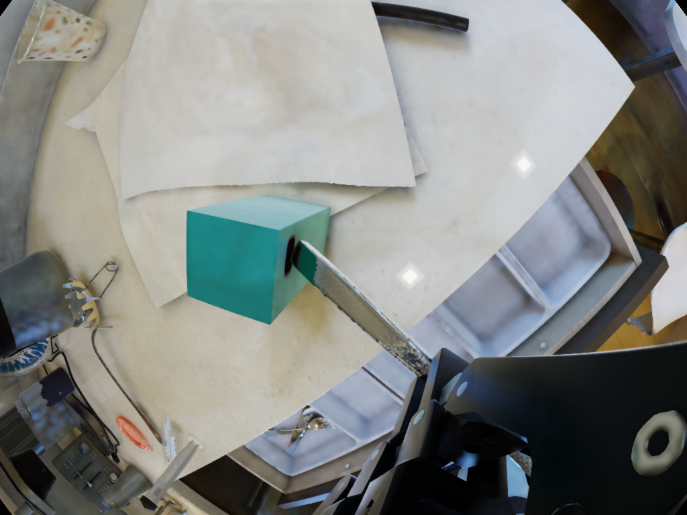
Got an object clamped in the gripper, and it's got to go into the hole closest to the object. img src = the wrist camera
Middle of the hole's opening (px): (289, 256)
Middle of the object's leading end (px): (295, 249)
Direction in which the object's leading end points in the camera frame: [-0.67, -0.56, 0.48]
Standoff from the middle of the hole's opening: 2 mm
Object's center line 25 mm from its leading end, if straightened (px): (342, 260)
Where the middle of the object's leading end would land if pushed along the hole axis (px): (292, 248)
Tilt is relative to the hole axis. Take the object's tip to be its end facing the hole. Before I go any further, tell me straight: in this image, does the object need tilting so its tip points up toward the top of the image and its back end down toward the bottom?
No
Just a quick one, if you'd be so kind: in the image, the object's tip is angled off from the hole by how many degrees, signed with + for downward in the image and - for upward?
-24°
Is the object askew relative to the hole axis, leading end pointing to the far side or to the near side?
Far side
